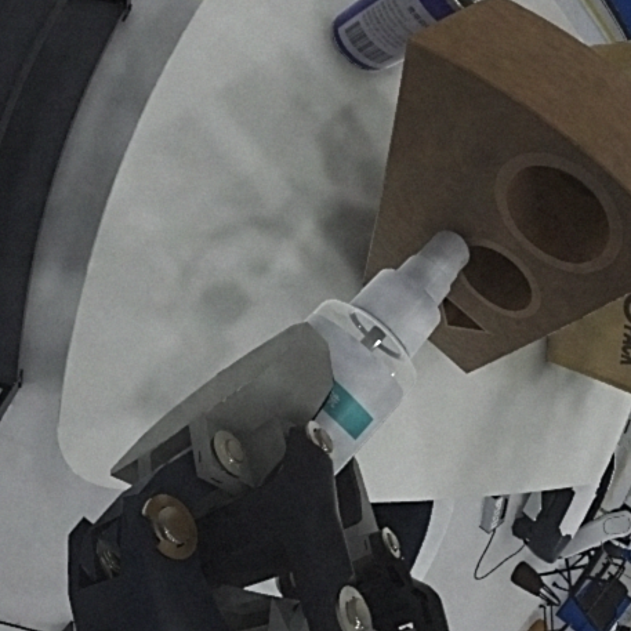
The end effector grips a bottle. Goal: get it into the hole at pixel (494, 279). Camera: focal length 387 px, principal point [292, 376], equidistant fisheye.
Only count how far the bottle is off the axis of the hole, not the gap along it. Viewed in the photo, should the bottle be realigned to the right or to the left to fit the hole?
Right

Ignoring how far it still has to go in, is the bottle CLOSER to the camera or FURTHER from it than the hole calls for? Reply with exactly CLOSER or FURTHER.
CLOSER

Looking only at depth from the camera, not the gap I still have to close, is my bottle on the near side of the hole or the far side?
It's on the near side.
